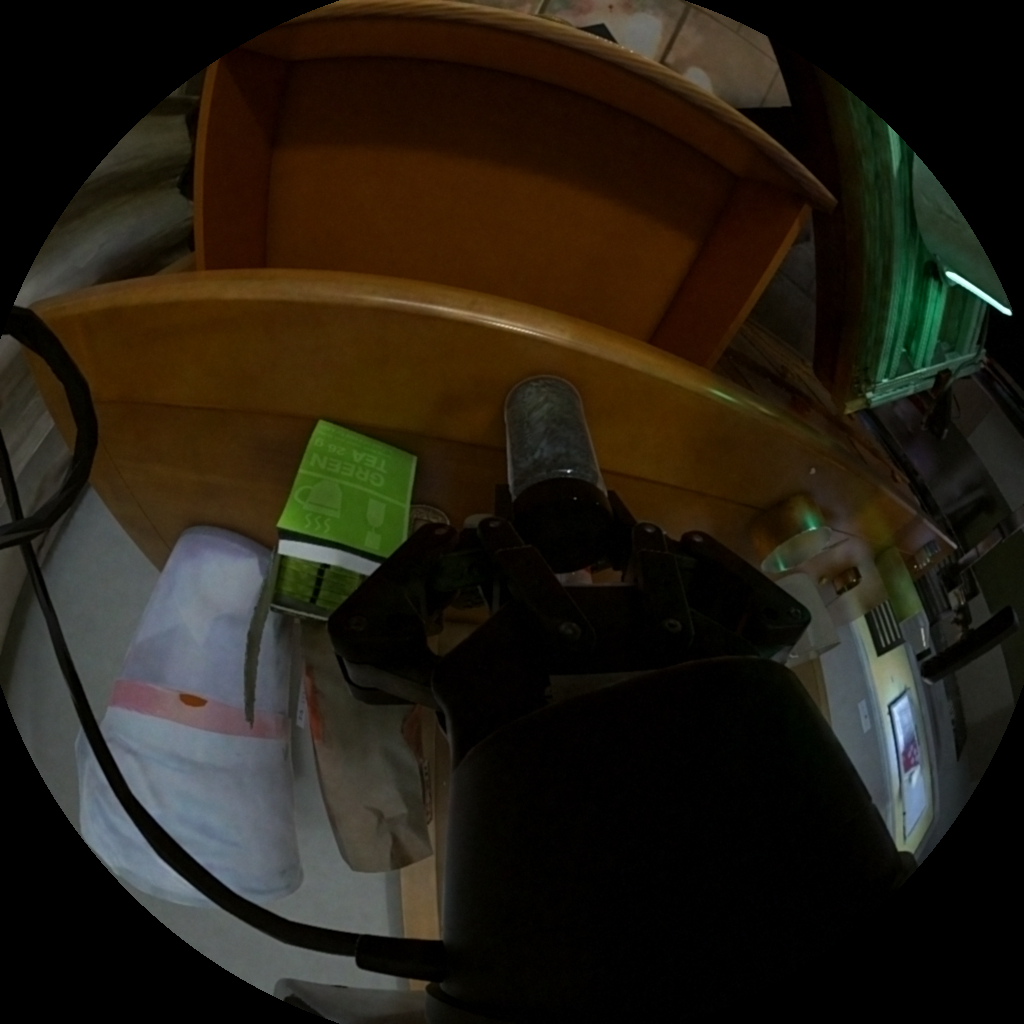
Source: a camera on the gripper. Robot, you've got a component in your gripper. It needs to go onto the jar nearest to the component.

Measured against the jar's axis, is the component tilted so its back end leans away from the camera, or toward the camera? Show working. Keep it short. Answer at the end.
If it were straight, the component would be seen about 55° from end-on
It's seen about 43° from end-on
Its back end leans 55 - 43 = 12° toward the camera, so its leading end points away from the camera
Answer: Toward
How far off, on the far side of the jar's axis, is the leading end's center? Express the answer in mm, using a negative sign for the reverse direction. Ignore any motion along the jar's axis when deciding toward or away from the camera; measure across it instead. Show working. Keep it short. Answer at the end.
Leading end at [559, 518], jar at [558, 506]
Gap along the axis ≈ 6.7 mm
Pushed straight on, it lands at [557, 506]
Its miss has a component of 0.3 px toward the camera
Scale that way ≈ 1.38 px/mm
Offset = 0.3 / 1.38 = 0.2 mm
Answer: -0.2
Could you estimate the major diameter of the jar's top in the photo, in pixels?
99
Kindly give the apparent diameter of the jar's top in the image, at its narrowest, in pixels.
60
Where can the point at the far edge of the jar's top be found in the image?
[562, 533]
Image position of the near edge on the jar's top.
[553, 473]
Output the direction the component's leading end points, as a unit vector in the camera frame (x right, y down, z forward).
[-0.01, -0.67, 0.75]
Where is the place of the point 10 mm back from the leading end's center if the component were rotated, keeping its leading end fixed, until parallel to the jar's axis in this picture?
[562, 538]
